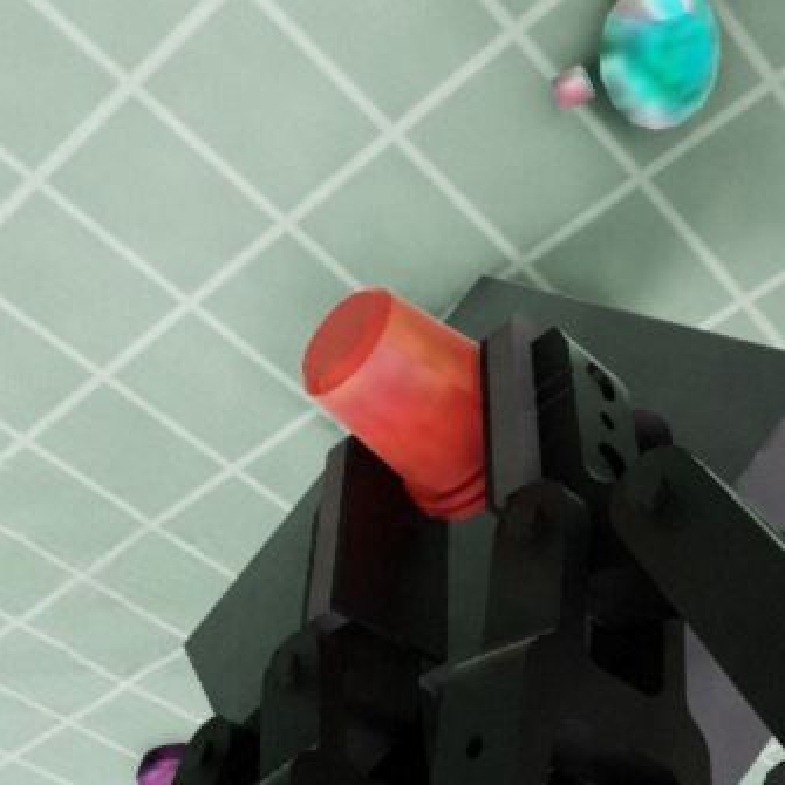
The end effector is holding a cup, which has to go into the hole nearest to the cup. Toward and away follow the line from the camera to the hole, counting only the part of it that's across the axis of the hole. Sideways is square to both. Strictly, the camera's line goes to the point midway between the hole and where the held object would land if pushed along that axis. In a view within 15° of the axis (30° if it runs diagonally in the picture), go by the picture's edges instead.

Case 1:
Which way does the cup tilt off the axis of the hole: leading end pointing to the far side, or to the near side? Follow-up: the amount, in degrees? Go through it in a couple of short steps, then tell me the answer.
If it were straight, the cup would be seen about 62° from end-on
It's seen about 58° from end-on
Its back end leans 62 - 58 = 4° to the near side, so its leading end points to the far side
So: far side, 4°
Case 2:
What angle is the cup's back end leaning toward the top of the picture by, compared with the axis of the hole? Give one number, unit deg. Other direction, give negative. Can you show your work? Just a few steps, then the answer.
Leading end at x=482, y=440
30 mm back along its center line: x=345, y=340
If it were straight, that would be at x=349, y=327
The difference has a component of 12.2 px toward the bottom of the picture
At about 6.63 px/mm, that's 12.2 / 6.63 = 1.8 mm
Its back end leans asin(1.8 / 30) = 3° that way, so its leading end points toward the top of the picture
So: -3
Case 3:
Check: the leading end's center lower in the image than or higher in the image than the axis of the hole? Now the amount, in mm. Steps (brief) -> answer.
Leading end at x=482, y=440, hole at x=602, y=479
Gap along the axis ≈ 24.8 mm
Pushed straight in, it lands at x=576, y=520
Its miss has a component of 48.0 px toward the bottom of the picture
Scale that way ≈ 5.6 px/mm
Offset = 48.0 / 5.6 = 8.6 mm
So: lower, 8.6 mm
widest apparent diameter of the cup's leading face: 181 px
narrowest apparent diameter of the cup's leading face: 96 px
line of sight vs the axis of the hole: 56°
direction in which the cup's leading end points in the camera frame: [0.64, 0.51, 0.57]
